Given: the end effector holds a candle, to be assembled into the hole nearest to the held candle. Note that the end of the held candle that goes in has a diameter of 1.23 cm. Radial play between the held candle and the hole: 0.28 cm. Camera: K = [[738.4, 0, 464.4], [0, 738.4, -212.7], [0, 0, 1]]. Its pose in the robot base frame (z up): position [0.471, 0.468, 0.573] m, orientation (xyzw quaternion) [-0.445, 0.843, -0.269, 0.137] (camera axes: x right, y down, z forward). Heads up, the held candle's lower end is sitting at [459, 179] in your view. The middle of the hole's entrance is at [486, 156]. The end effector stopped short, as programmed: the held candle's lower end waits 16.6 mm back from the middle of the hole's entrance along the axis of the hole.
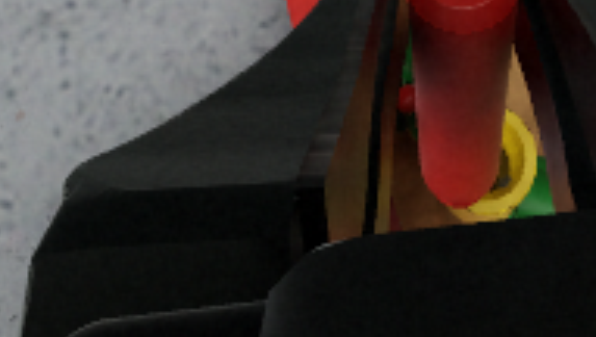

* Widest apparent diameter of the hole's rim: 87 px
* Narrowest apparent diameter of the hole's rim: 78 px
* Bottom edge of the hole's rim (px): [486, 201]
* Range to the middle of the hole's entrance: 19.5 cm
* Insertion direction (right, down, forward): [-0.01, 0.58, 0.82]
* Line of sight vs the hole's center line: 8.9 degrees
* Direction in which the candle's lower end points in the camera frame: [-0.01, 0.73, 0.68]
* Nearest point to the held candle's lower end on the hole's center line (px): [488, 143]
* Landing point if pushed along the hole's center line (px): [459, 189]
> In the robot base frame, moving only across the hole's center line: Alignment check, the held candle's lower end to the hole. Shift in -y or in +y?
-y
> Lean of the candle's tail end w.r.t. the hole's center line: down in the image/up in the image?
Up
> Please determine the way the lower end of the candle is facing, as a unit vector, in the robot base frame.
[-0.17, 0.12, -0.98]
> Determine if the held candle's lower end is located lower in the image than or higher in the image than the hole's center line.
Lower
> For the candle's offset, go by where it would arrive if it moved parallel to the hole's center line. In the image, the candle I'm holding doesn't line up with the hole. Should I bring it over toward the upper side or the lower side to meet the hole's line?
upper
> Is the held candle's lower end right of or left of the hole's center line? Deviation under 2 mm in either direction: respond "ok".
Left
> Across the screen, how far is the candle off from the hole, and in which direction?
6.2 mm to the left
